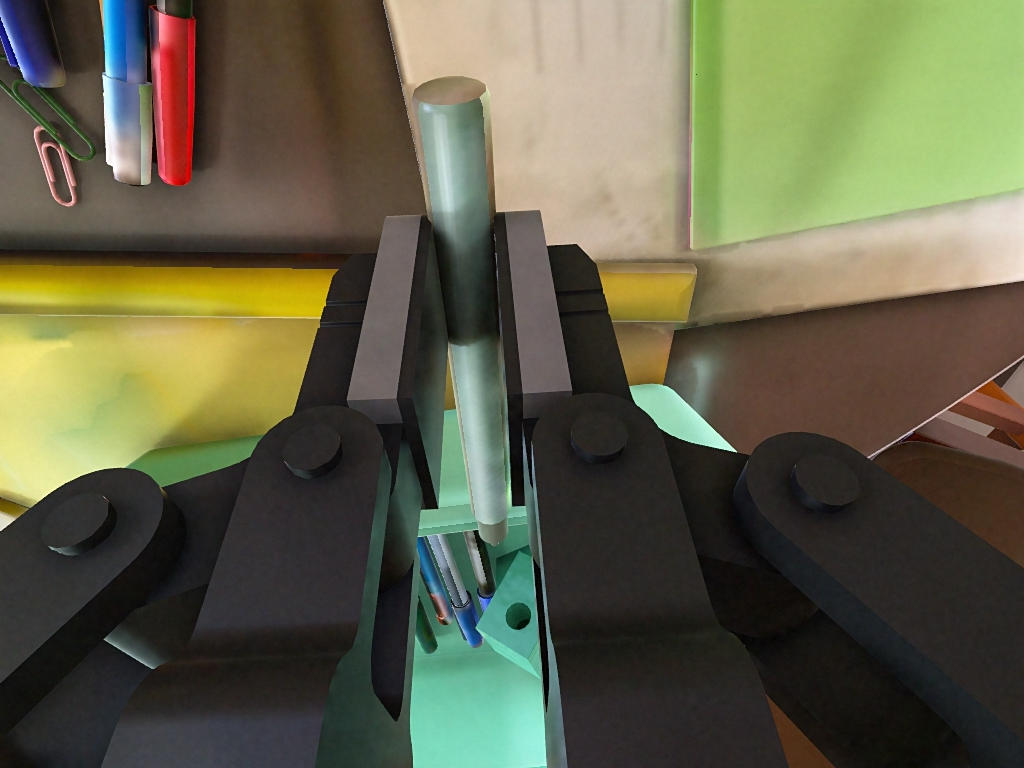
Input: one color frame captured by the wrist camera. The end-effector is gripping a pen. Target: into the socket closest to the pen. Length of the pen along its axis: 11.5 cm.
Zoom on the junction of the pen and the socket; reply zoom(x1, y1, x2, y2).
zoom(420, 460, 650, 690)
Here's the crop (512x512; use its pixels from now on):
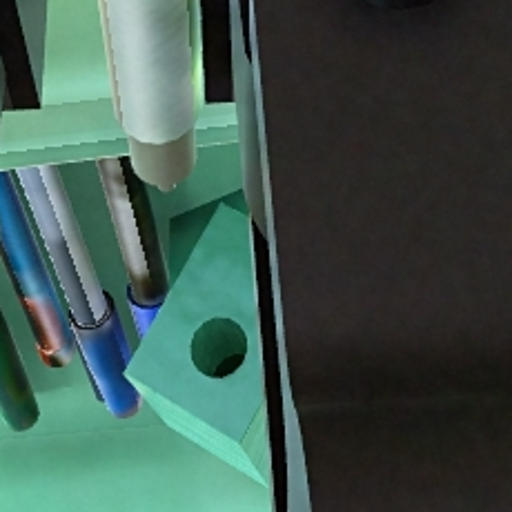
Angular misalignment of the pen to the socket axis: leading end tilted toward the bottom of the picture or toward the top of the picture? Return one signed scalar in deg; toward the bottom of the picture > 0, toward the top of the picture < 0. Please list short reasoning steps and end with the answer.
Leading end at [166, 187]
30 mm back along its center line: [152, 47]
If it were straight, that would be at [116, 83]
The difference has a component of 35.6 px toward the top of the picture
At about 9.11 px/mm, that's 35.6 / 9.11 = 3.9 mm
Its rear end leans asin(3.9 / 30) = 7° that way, so its leading end points toward the bottom of the picture
Final answer: 7
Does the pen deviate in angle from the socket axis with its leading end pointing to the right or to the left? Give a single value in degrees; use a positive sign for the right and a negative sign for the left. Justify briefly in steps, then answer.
Leading end at [166, 187]
30 mm back along its center line: [152, 47]
If it were straight, that would be at [116, 83]
The difference has a component of 34.9 px to the right
At about 9.72 px/mm, that's 34.9 / 9.72 = 3.6 mm
Its rear end leans asin(3.6 / 30) = 7° that way, so its leading end points to the left
Final answer: -7
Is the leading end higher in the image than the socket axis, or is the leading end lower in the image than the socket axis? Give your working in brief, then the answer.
Leading end at [166, 187], socket at [218, 347]
Gap along the axis ≈ 86.8 mm
Pushed straight in, it lands at [251, 359]
Its miss has a component of 13.6 px toward the bottom of the picture
Scale that way ≈ 6.02 px/mm
Offset = 13.6 / 6.02 = 2.3 mm
Final answer: Lower
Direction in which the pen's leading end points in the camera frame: [0.02, 0.68, 0.73]
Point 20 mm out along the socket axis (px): [202, 317]
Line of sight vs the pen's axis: 27°
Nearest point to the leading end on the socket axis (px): [120, 171]
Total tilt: 10°
